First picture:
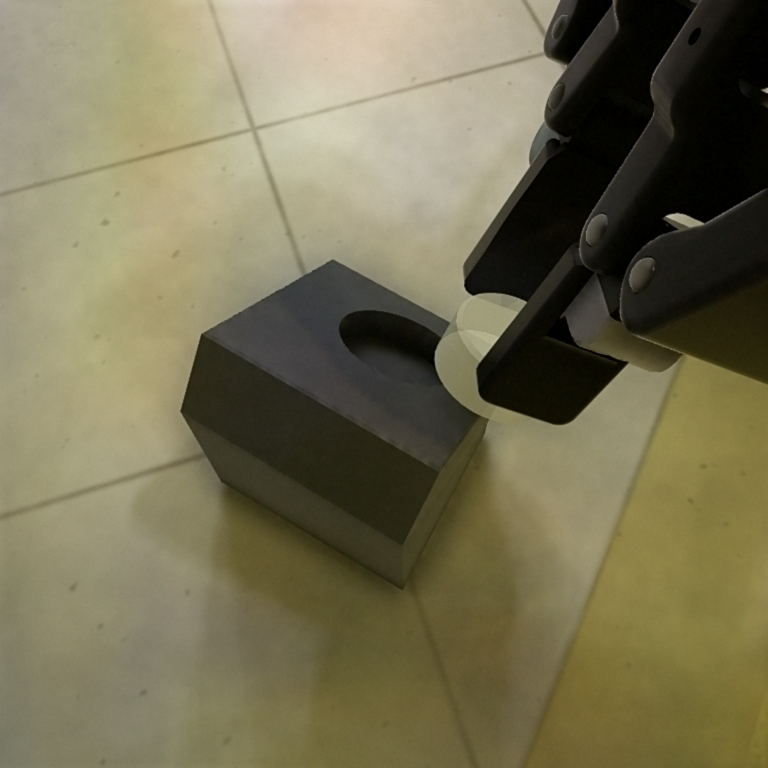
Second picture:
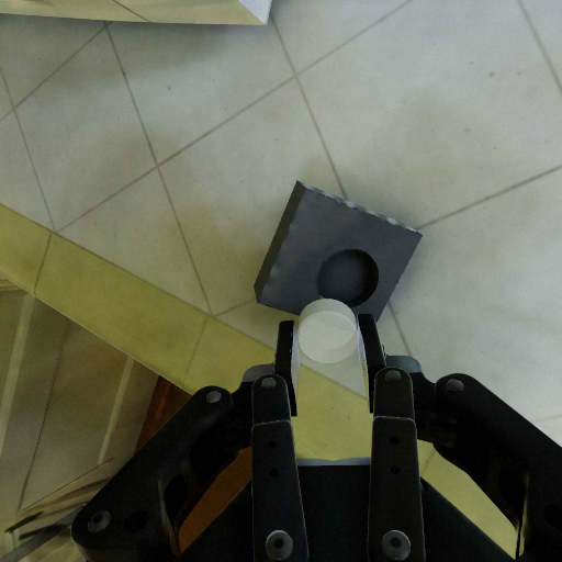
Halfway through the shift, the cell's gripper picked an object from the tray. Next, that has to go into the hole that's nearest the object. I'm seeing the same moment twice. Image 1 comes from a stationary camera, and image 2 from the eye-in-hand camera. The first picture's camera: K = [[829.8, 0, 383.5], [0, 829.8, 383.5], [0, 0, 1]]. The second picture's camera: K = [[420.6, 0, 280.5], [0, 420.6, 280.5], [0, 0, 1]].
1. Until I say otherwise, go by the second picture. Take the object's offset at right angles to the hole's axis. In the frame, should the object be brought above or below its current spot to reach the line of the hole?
Above

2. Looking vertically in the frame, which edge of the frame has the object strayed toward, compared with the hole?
The bottom edge

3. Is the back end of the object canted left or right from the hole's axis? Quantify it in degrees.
13 deg left

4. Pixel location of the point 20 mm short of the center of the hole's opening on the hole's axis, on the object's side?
(361, 297)

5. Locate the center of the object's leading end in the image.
(326, 324)

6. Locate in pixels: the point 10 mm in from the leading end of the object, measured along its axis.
(327, 335)

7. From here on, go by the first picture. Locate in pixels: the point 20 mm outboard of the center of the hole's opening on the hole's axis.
(431, 272)

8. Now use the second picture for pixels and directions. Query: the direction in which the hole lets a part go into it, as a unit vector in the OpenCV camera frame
[-0.14, -0.37, 0.92]

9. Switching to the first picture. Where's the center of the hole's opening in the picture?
(400, 345)

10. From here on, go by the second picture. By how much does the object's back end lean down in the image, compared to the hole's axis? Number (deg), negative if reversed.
1

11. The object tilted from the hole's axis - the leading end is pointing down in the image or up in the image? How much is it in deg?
1 deg up

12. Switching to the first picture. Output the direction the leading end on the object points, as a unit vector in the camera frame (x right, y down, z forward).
[-0.33, 0.64, 0.69]

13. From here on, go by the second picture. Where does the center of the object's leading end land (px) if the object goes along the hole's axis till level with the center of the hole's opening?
(323, 318)

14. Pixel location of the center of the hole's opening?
(347, 279)

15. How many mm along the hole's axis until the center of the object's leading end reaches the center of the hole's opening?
6.1 mm

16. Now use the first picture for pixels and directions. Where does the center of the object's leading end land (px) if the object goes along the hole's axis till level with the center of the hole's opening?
(480, 395)

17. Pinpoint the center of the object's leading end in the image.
(490, 374)
